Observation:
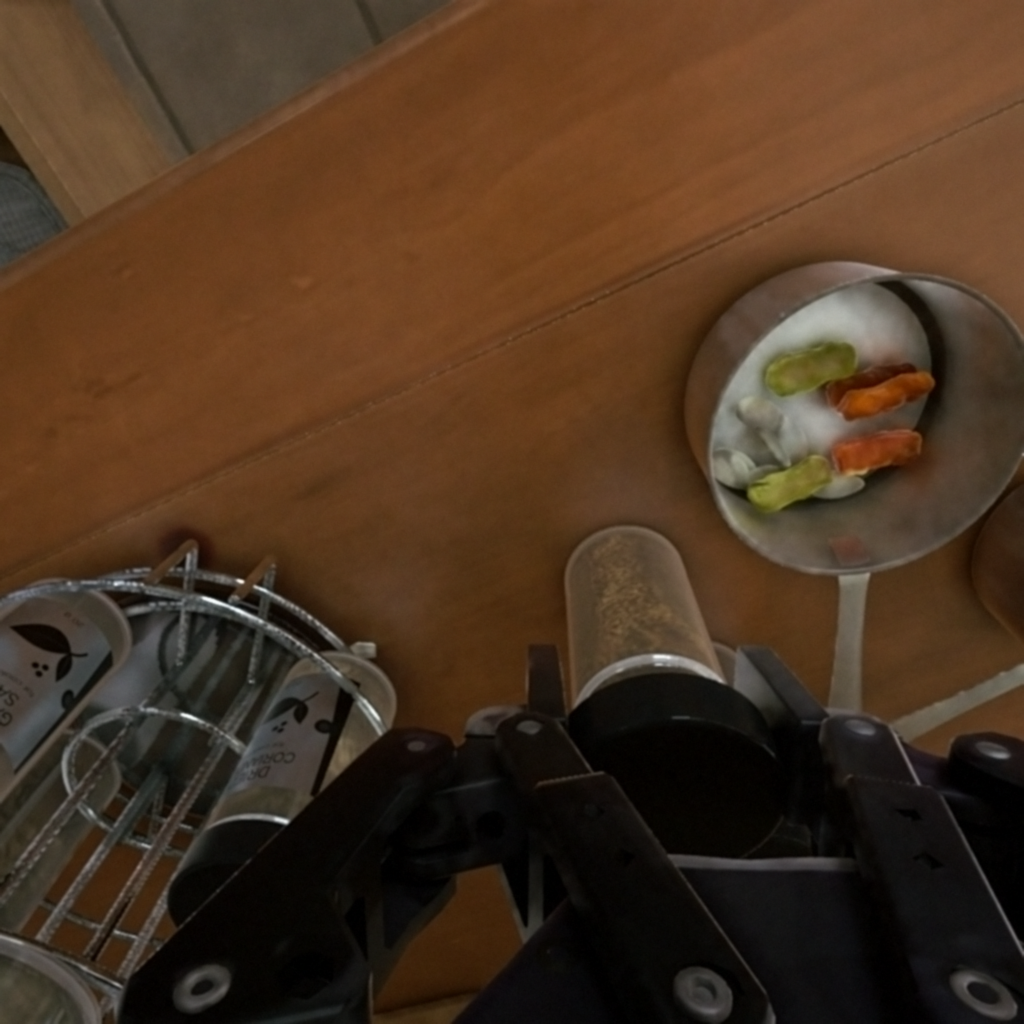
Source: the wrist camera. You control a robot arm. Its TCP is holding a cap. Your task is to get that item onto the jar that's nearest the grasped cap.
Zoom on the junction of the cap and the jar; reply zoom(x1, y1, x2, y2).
zoom(320, 460, 800, 940)
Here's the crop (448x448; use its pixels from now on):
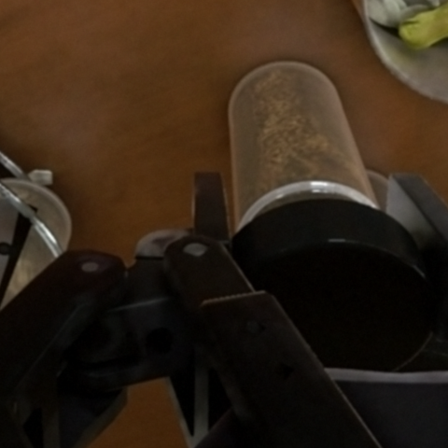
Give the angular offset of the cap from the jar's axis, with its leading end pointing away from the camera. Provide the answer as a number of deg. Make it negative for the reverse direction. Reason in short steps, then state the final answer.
Leading end at (318, 274)
10 mm back along its center line: (325, 311)
If it were straight, that would be at (325, 310)
The difference has a component of 1.5 px away from the camera
At about 3.48 px/mm, that's 1.5 / 3.48 = 0.4 mm
Its tail end leans asin(0.4 / 10) = 2° that way, so its leading end points towards the camera
Answer: -2
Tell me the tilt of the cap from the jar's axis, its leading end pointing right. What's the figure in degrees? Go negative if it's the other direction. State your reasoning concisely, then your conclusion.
Leading end at (318, 274)
10 mm back along its center line: (325, 311)
If it were straight, that would be at (325, 310)
The difference has a component of 0.7 px left
At about 4.83 px/mm, that's 0.7 / 4.83 = 0.1 mm
Its tail end leans asin(0.1 / 10) = 1° that way, so its leading end points right
Answer: +1
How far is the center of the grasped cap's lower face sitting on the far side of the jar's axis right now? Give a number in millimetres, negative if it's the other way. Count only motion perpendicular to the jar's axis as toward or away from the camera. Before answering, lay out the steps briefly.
Leading end at (318, 274), jar at (311, 247)
Gap along the axis ≈ 33.3 mm
Pushed straight on, it lands at (299, 182)
Its miss has a component of 66.1 px towards the camera
Scale that way ≈ 2.85 px/mm
Offset = 66.1 / 2.85 = 23.2 mm
Answer: -23.2
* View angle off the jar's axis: 43°
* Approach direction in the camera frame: [0.04, -0.43, 0.90]
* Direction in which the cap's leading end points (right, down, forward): [0.04, -0.47, 0.88]
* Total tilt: 3°
